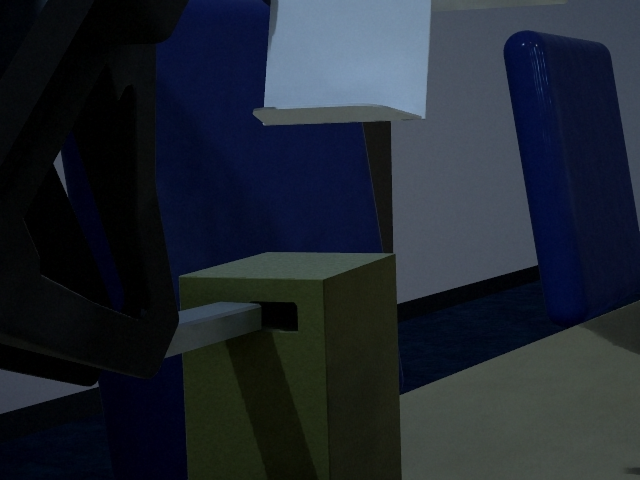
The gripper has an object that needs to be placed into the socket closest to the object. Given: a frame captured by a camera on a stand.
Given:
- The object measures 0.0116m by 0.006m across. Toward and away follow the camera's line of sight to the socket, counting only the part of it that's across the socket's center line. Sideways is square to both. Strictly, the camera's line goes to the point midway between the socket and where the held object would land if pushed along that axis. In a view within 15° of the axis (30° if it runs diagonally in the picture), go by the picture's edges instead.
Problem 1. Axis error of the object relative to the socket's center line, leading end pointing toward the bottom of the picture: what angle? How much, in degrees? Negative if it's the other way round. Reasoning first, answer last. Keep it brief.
Leading end at [239, 315]
30 mm back along its center line: [177, 331]
If it were straight, that would be at [178, 337]
The difference has a component of 6.1 px toward the top of the picture
At about 4.64 px/mm, that's 6.1 / 4.64 = 1.3 mm
Its tail end leans asin(1.3 / 30) = 2° that way, so its leading end points toward the bottom of the picture
Final answer: 2
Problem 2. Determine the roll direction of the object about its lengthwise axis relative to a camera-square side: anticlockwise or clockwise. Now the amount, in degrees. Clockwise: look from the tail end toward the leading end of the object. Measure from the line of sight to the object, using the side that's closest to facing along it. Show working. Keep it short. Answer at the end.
Across its leading end, its midline runs from [239, 302] to [239, 327]
Square to the camera, that would run from [236, 303] to [242, 327]
So it's rolled about 16° clockwise
Final answer: clockwise, 16°
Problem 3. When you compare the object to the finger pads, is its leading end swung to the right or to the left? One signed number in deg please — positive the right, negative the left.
-5
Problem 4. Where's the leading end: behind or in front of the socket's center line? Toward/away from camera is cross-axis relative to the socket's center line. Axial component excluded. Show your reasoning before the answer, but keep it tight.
Leading end at [239, 315], socket at [272, 317]
Gap along the axis ≈ 1.0 mm
Pushed straight in, it lands at [241, 314]
Its miss has a component of 28.5 px away from the viewer
Scale that way ≈ 3.74 px/mm
Offset = 28.5 / 3.74 = 7.6 mm
Final answer: behind
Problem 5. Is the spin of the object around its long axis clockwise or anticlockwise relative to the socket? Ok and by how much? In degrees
clockwise, 1°
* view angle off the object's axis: 27°
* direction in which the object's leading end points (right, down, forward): [0.38, -0.06, 0.92]
